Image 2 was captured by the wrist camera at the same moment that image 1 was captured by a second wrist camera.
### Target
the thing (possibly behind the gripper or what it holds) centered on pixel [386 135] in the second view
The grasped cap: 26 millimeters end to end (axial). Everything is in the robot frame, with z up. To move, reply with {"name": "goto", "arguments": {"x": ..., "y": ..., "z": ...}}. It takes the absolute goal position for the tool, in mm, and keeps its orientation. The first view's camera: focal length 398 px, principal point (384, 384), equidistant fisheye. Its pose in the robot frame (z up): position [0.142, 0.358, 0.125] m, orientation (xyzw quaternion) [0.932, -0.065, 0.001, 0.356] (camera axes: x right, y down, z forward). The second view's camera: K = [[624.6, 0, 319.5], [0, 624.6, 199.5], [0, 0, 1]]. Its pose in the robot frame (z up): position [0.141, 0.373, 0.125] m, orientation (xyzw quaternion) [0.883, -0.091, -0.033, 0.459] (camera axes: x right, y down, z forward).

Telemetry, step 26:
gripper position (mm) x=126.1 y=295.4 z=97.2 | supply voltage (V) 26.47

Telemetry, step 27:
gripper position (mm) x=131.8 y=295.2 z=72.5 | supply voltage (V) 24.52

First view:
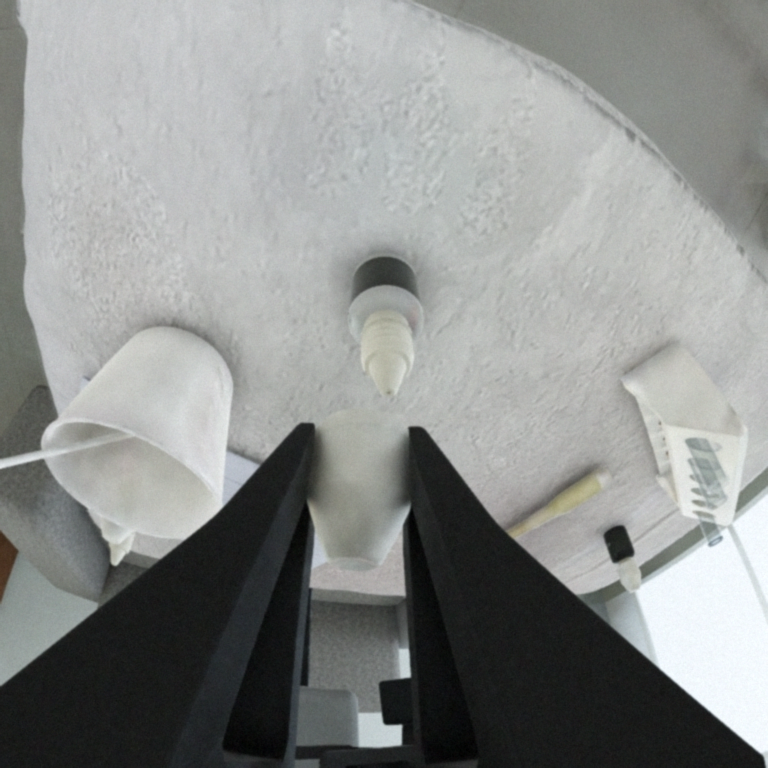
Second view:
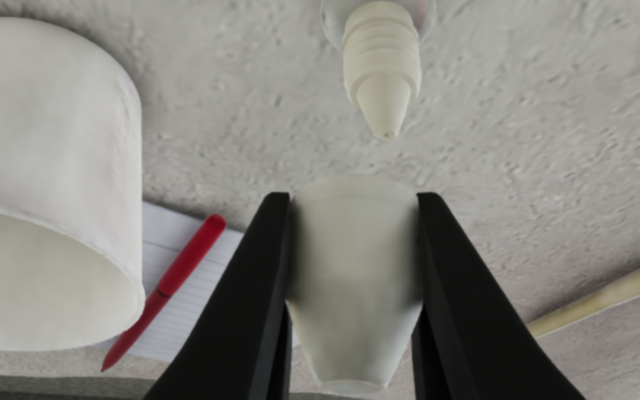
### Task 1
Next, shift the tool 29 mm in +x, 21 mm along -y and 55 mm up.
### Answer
{"name": "goto", "arguments": {"x": 160.8, "y": 274.2, "z": 127.5}}

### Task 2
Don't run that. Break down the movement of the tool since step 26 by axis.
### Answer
x=5.7 y=-0.2 z=-24.7
